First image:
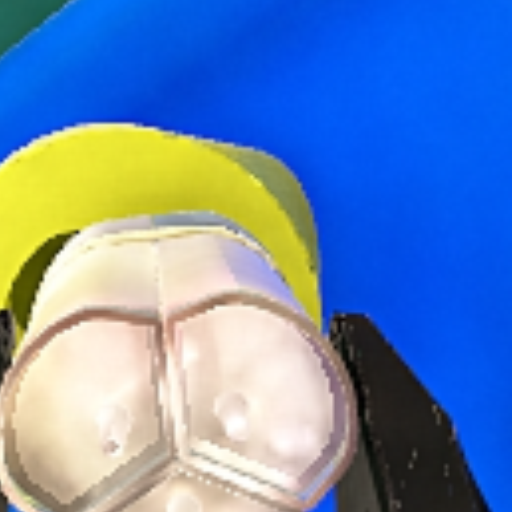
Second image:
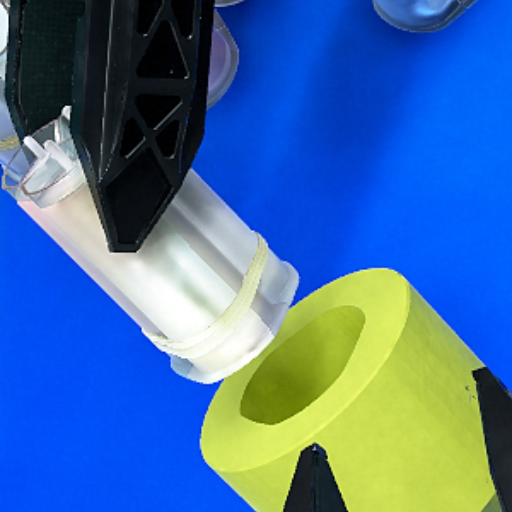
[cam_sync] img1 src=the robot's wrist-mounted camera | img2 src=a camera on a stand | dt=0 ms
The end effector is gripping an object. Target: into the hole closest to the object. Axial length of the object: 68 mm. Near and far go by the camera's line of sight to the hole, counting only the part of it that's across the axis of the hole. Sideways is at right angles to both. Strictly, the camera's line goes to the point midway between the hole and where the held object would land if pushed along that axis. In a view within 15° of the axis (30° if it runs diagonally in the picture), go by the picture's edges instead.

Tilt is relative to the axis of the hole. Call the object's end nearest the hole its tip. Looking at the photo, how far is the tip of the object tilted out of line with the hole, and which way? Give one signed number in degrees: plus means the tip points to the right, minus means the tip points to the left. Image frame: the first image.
3.9°

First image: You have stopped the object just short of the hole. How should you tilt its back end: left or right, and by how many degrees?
Right, 3.9°

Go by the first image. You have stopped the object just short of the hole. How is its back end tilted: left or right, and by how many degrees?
Left, 3.9°

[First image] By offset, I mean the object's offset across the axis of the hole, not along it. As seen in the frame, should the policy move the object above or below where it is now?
Below

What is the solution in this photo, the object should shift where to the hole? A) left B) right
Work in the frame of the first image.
A
